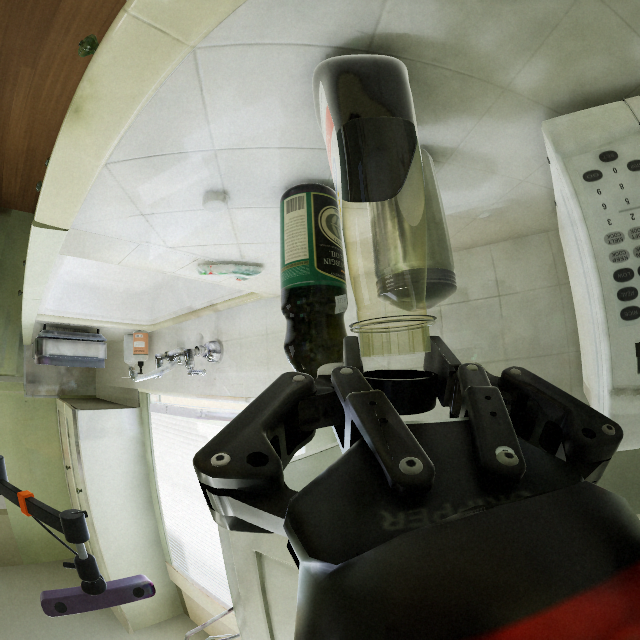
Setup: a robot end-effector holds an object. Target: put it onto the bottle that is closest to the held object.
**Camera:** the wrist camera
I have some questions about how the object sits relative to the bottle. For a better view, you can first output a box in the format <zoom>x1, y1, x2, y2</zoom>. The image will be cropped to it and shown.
<zoom>320, 340, 440, 460</zoom>
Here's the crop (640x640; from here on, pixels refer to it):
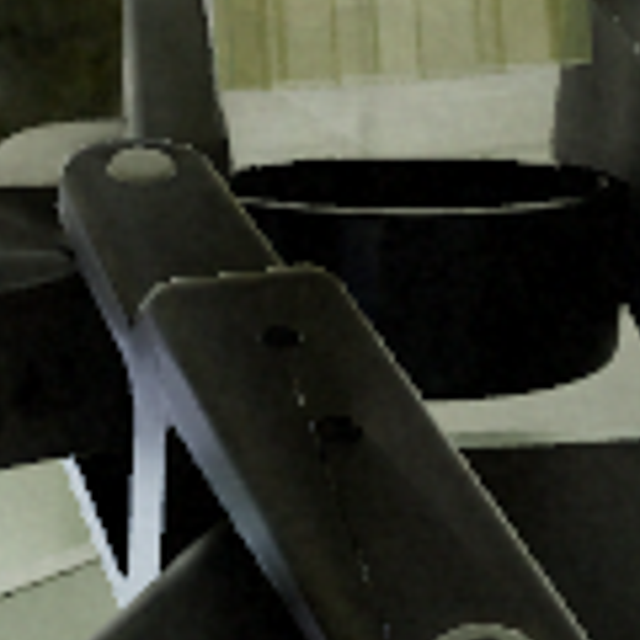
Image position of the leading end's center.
(409, 179)
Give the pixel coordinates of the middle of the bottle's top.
(402, 78)
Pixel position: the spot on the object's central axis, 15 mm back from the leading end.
(404, 340)
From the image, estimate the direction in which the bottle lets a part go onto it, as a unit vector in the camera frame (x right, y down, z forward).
[-0.06, -0.99, 0.16]
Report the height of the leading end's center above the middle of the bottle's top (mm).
9.2 mm
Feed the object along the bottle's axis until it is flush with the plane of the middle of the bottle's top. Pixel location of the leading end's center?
(402, 78)
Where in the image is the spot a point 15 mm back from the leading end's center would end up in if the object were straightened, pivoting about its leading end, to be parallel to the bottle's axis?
(419, 343)
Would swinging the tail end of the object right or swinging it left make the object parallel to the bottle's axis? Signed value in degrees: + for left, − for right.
-5
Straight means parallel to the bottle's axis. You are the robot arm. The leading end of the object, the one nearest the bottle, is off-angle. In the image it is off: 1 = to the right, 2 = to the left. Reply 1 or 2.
1
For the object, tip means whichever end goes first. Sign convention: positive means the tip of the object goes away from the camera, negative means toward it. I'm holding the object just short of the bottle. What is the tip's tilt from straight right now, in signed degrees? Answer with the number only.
-6
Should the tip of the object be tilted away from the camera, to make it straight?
Yes
